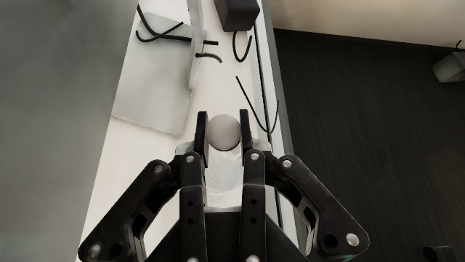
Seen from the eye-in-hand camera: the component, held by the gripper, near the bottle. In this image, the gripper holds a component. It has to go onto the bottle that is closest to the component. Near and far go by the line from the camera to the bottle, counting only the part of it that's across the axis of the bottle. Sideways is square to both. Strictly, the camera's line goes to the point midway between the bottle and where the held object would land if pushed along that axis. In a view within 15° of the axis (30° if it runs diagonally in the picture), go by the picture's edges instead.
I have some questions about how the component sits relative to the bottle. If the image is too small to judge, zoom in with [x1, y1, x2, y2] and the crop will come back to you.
[180, 80, 280, 180]
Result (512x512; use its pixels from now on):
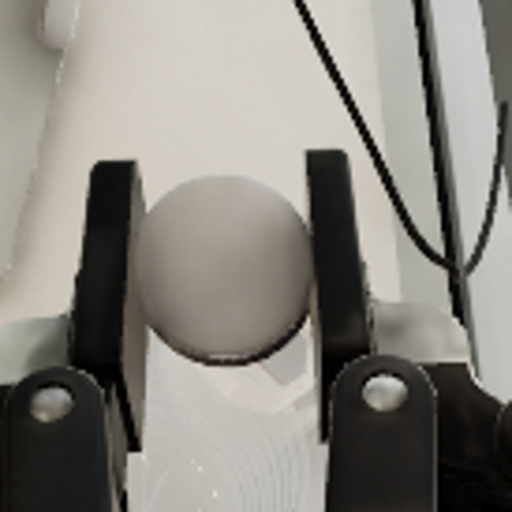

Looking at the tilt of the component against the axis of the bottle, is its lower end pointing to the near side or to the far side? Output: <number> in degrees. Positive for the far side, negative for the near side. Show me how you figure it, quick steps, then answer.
Lower end at (226,276)
10 mm back along its center line: (224,268)
If it were straight, that would be at (239,252)
The difference has a component of 20.3 px to the near side
At about 6.39 px/mm, that's 20.3 / 6.39 = 3.2 mm
Its upper end leans asin(3.2 / 10) = 19° that way, so its lower end points to the far side
=> 19

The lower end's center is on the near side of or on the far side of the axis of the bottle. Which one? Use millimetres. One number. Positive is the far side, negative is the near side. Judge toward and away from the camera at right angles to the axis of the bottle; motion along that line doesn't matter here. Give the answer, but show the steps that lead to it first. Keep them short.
Lower end at (226,276), bottle at (271,328)
Gap along the axis ≈ 6.6 mm
Pushed straight on, it lands at (219,291)
Its miss has a component of 6.3 px to the far side
Scale that way ≈ 5.94 px/mm
Offset = 6.3 / 5.94 = 1.1 mm
=> 1.1

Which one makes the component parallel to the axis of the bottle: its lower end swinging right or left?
left

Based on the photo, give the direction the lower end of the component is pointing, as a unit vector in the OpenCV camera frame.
[0.00, 0.13, 0.99]

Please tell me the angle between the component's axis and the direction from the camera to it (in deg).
7
